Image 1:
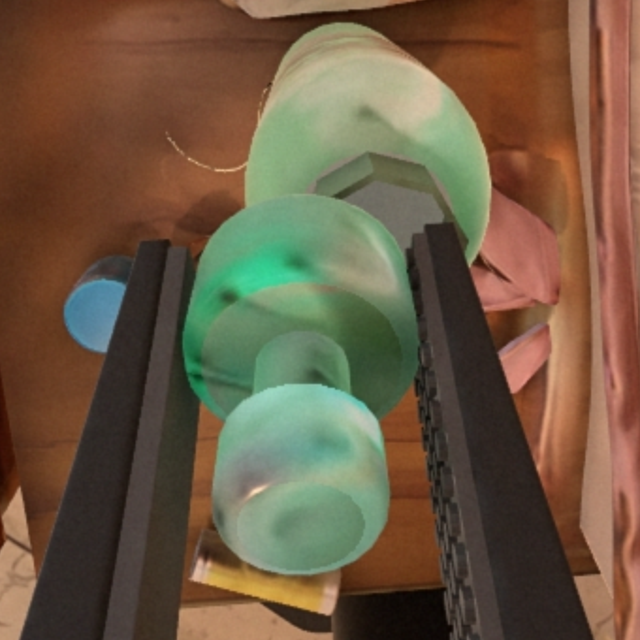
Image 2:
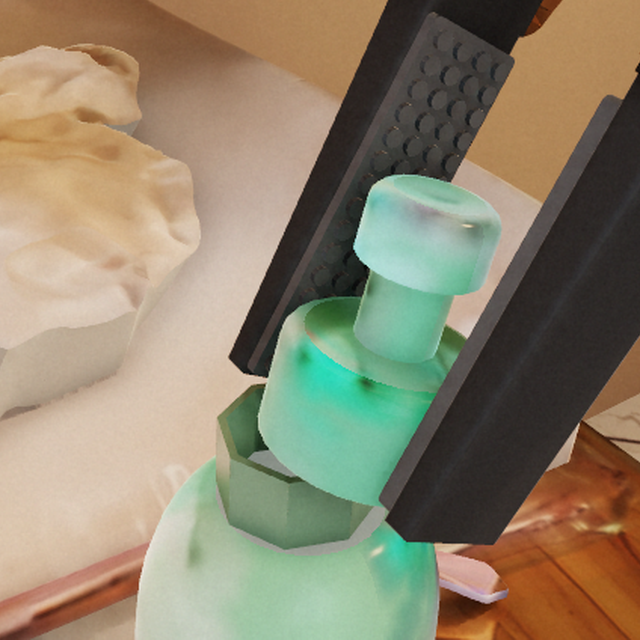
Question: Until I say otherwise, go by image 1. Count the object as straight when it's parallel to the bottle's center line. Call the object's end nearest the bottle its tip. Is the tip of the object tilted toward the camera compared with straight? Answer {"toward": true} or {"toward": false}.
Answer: {"toward": true}

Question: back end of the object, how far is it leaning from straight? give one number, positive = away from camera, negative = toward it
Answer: +13°

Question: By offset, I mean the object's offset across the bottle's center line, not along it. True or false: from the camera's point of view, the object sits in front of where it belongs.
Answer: False

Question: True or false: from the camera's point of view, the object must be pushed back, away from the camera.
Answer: False

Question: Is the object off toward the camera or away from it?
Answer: away

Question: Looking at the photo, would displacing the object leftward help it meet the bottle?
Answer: No

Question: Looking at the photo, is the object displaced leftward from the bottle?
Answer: Yes
